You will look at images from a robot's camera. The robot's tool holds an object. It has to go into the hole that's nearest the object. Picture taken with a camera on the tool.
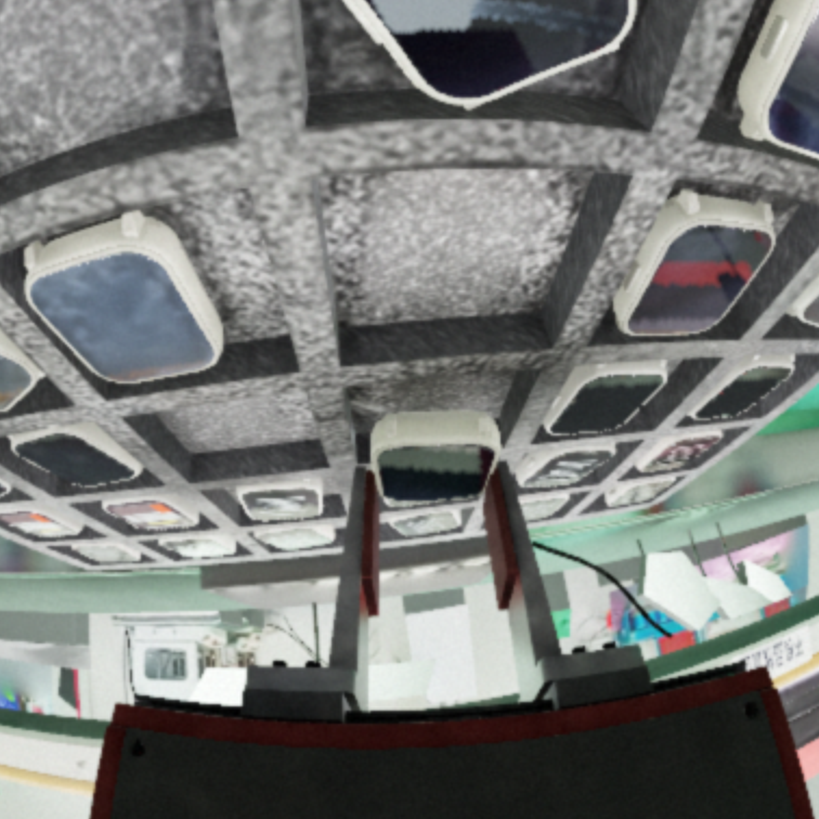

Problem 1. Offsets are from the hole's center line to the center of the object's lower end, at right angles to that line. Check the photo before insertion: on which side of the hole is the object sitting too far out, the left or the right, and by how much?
The left, 2.6 mm
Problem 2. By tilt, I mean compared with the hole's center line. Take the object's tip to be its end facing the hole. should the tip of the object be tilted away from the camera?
no
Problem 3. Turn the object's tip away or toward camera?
toward
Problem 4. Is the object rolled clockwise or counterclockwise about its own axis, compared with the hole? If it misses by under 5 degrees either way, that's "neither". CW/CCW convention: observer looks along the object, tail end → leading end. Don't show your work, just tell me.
neither
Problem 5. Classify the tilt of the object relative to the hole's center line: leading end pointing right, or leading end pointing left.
Right
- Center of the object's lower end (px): (432, 441)
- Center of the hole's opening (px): (437, 422)
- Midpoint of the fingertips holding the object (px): (431, 490)
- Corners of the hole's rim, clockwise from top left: (340, 386), (543, 367), (505, 447), (356, 464)
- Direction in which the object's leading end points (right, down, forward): [-0.03, -0.90, 0.44]
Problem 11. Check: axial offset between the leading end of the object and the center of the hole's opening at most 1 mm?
No
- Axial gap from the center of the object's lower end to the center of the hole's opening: 7.0 mm
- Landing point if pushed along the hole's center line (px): (429, 422)
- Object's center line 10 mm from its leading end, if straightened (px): (437, 470)
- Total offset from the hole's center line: 2.8 mm
